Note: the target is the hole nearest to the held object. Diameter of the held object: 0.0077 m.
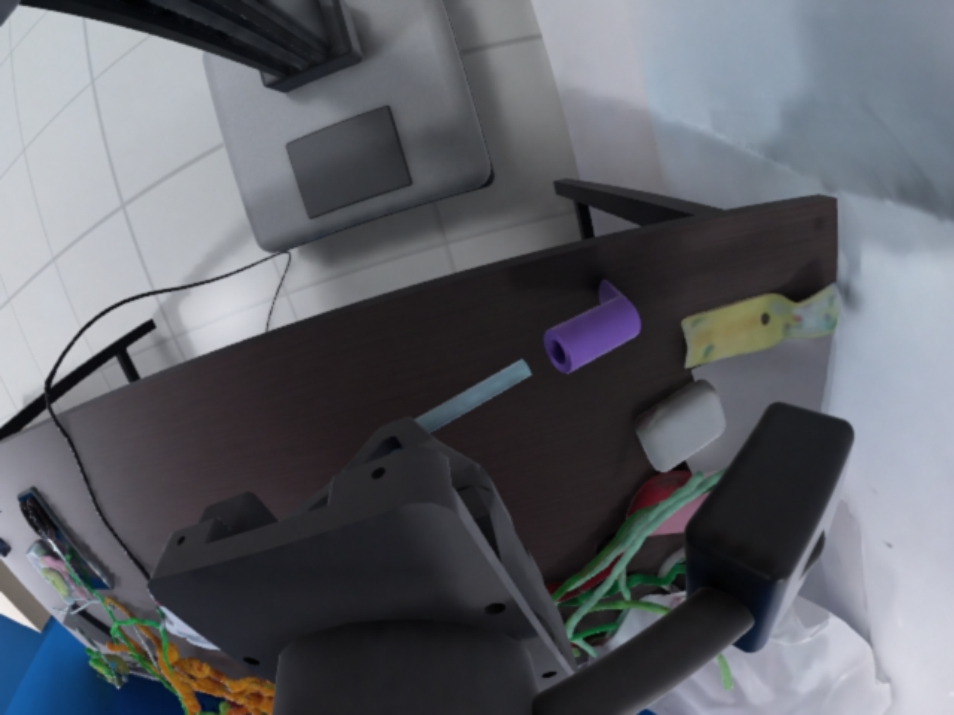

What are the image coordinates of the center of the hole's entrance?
x=557, y=351
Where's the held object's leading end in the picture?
x=525, y=367
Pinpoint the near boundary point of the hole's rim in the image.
x=563, y=349
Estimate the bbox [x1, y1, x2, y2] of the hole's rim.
[549, 339, 565, 364]
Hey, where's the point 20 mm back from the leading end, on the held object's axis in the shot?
x=483, y=391
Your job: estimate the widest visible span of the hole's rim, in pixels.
28
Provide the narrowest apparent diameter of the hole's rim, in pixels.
12
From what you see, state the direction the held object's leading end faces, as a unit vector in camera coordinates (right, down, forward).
[0.86, -0.48, 0.19]
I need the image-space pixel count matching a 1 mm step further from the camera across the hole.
1.1
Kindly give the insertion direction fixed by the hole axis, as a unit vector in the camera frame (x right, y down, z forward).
[0.87, -0.41, 0.29]
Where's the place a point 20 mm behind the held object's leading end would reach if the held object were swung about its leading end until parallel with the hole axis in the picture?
x=483, y=388
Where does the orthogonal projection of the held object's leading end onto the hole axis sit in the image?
x=526, y=367
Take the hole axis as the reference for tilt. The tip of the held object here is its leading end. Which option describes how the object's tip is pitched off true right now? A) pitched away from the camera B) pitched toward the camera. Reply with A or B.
B
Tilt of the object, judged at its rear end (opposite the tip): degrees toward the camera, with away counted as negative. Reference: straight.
-6°
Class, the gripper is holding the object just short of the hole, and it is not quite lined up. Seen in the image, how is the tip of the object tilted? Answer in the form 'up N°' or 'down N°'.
up 3°
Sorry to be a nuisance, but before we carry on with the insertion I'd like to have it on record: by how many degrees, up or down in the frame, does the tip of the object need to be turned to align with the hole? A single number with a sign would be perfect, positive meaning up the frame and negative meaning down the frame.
-3°
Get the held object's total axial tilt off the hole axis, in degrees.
7
